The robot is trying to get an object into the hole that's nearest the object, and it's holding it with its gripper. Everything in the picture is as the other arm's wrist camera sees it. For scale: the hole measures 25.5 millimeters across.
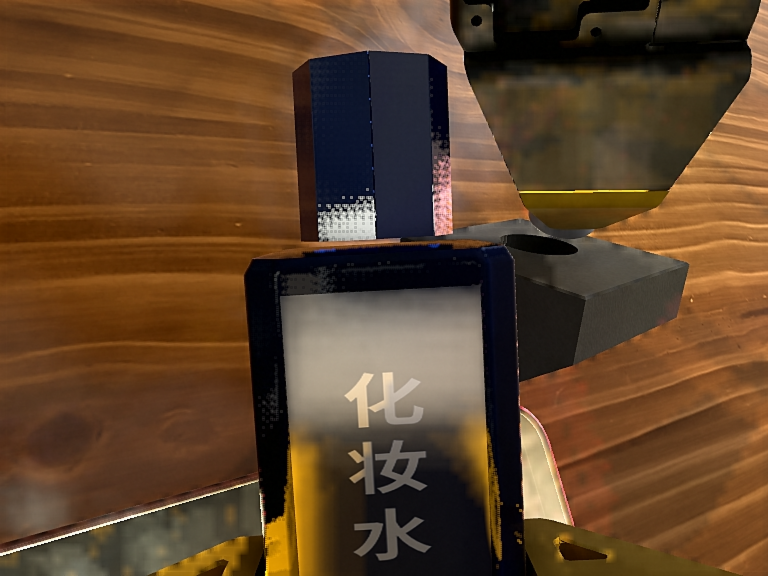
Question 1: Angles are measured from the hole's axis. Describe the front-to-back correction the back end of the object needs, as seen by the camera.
Leaning away from the camera

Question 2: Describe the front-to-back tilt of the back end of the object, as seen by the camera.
Leaning toward the camera

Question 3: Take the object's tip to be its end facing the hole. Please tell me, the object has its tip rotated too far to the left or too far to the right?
Too far to the left.

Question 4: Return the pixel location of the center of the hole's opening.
(538,244)

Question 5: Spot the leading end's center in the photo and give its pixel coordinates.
(562,219)

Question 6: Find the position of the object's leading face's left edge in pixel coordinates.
(528,212)

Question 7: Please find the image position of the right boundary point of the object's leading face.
(596,225)

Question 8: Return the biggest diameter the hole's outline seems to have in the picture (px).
80

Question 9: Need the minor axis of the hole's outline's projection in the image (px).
18

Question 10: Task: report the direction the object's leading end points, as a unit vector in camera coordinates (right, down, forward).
[-0.02, 0.73, 0.68]

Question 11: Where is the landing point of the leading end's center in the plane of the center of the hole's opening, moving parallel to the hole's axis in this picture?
(556,247)

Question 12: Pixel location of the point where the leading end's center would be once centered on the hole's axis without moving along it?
(542,215)

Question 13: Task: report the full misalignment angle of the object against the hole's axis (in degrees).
25
